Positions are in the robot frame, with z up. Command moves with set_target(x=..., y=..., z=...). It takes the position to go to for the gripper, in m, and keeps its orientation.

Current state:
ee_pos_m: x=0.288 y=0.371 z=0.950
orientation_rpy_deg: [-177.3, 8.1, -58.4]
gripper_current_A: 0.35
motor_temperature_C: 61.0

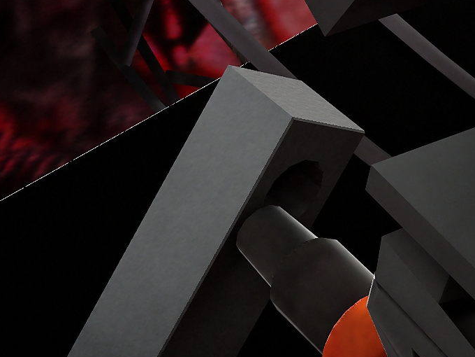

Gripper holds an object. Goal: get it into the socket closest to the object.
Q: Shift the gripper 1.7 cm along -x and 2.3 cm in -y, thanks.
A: set_target(x=0.271, y=0.348, z=0.950)
